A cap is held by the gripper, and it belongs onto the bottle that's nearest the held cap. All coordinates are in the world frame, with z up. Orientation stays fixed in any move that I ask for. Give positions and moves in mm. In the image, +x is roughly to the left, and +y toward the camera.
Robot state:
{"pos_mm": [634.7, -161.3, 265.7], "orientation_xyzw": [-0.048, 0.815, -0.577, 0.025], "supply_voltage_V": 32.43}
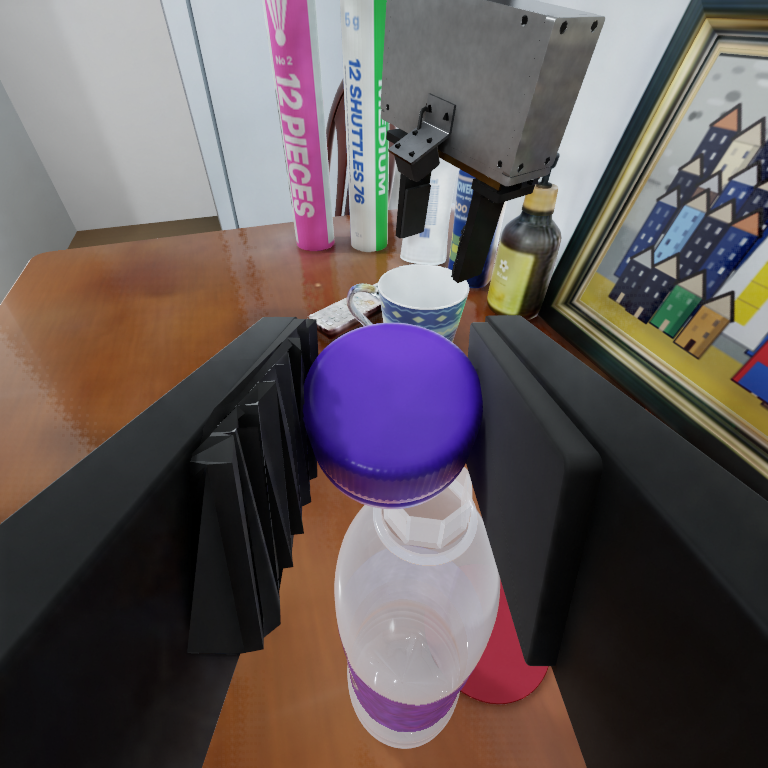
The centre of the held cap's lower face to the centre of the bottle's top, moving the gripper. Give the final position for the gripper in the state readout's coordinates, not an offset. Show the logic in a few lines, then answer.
Now at [634.7, -161.3, 265.7]
Move by [-9.4, -12.2, -33.4]
x: 634.7 - 9.4 = 625.3
y: -161.3 - 12.2 = -173.5
z: 265.7 - 33.4 = 232.3
So: [625.3, -173.5, 232.3]
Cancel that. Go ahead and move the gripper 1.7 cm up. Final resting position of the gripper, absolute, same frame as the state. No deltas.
[634.7, -161.3, 282.7]
